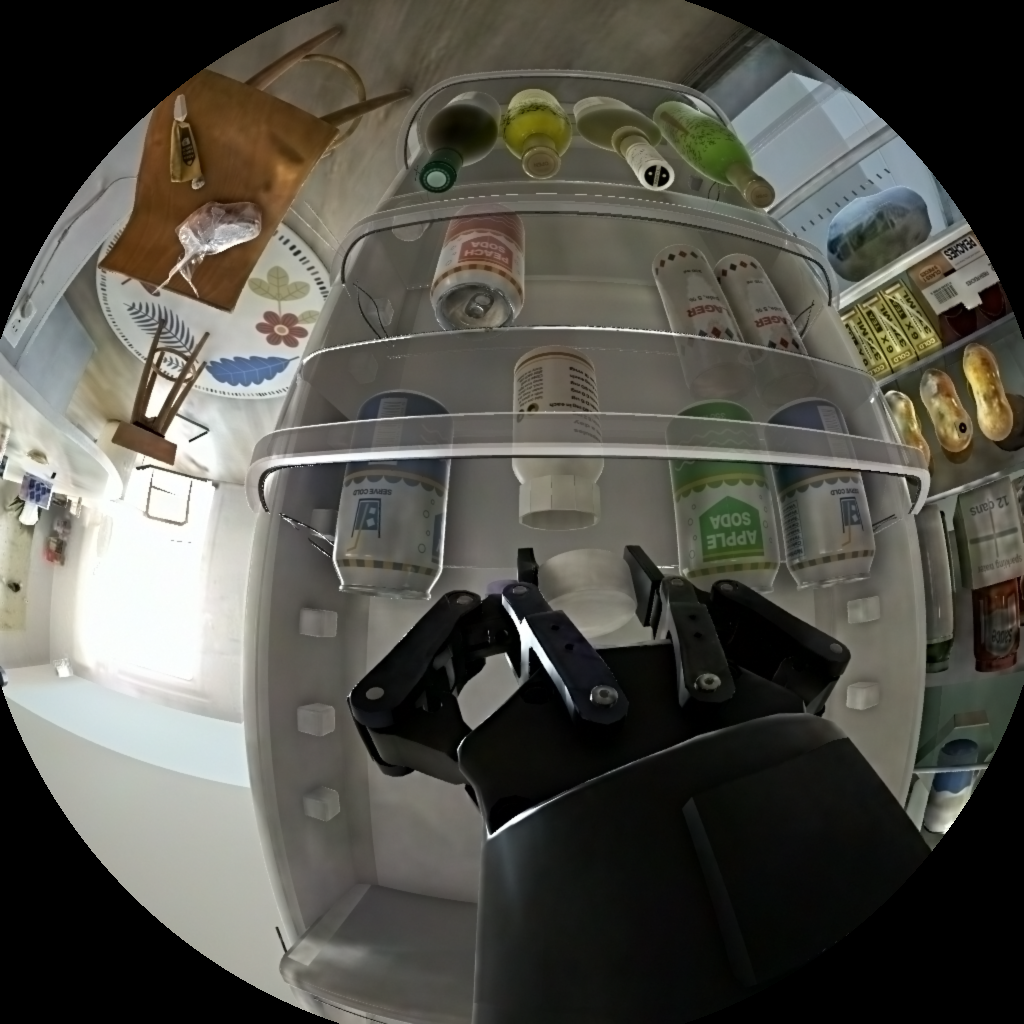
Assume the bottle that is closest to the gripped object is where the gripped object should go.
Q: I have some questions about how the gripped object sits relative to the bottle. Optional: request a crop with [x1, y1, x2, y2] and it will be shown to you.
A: [430, 430, 640, 640]
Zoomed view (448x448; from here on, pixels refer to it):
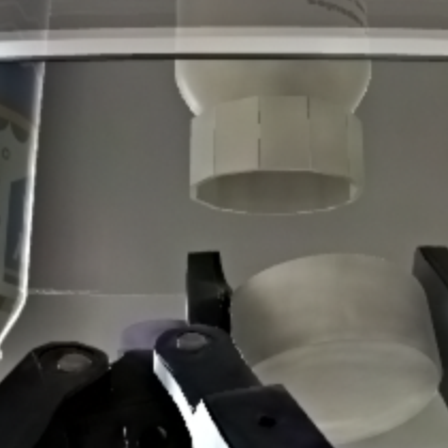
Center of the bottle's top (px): (275, 194)
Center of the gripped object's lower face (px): (321, 320)
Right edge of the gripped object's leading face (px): (425, 309)
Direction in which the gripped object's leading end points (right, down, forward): [-0.01, -0.70, 0.72]
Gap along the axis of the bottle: 27.4 mm
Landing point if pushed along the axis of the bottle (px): (320, 192)
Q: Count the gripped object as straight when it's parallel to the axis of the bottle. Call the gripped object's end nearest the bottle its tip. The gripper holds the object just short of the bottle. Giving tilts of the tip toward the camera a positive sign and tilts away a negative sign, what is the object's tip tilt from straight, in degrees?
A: -29.0°
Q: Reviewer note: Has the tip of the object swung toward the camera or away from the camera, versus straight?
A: The tip has swung 29.0° away from the camera.
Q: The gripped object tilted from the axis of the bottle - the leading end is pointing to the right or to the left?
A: Left
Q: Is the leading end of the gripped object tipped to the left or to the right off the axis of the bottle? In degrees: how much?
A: 6.0 deg left
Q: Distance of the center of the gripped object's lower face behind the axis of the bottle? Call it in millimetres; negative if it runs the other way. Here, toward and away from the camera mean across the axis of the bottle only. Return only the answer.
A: -0.9
